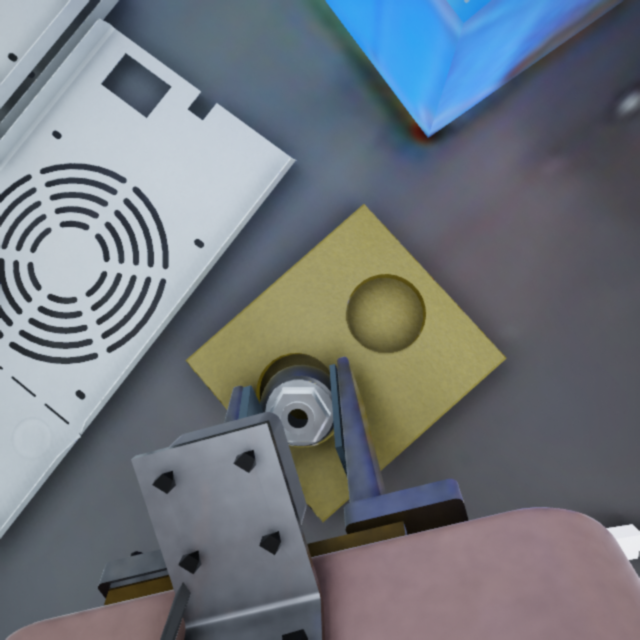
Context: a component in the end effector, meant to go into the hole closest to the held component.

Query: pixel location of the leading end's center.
[302, 404]
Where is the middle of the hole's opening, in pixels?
[295, 393]
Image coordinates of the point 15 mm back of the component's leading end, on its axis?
[297, 418]
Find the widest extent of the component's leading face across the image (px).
81 px
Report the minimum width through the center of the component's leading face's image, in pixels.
77 px
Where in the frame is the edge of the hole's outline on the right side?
[336, 393]
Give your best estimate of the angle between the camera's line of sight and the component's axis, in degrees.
20°
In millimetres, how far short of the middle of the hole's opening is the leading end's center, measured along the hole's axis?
Hard to tell from nearly end-on: about 3 to 27 mm. A look from the side would settle it.
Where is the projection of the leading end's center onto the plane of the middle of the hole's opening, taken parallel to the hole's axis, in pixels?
[304, 402]
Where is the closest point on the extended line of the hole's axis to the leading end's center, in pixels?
[293, 393]
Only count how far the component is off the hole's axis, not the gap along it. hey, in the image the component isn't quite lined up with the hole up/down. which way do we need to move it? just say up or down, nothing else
up
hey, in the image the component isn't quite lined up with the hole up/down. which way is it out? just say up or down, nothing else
down
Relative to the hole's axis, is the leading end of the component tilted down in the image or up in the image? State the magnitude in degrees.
up, 16°
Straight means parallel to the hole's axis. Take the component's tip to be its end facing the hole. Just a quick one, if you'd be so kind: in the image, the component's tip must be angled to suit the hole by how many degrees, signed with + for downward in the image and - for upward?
+16°
